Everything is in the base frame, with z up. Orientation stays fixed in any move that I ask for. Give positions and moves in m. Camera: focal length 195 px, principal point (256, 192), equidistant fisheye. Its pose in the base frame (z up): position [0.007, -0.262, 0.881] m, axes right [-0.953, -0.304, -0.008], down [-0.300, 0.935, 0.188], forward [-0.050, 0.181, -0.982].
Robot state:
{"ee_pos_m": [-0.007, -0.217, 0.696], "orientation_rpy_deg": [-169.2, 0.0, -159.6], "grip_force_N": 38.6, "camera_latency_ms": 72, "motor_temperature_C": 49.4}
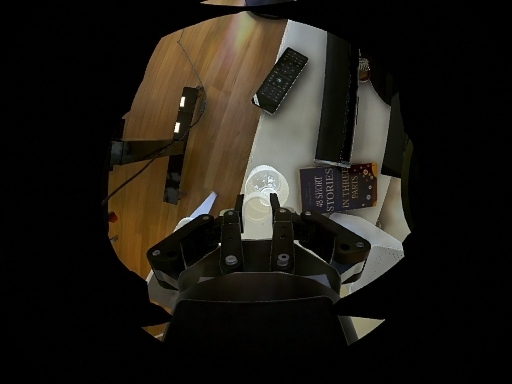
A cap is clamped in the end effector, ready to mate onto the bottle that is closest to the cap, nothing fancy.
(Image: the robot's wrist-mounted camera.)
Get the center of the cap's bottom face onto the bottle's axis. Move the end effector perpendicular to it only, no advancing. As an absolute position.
[-0.021, -0.218, 0.696]
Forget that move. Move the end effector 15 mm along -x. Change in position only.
[-0.015, 0.000, 0.000]
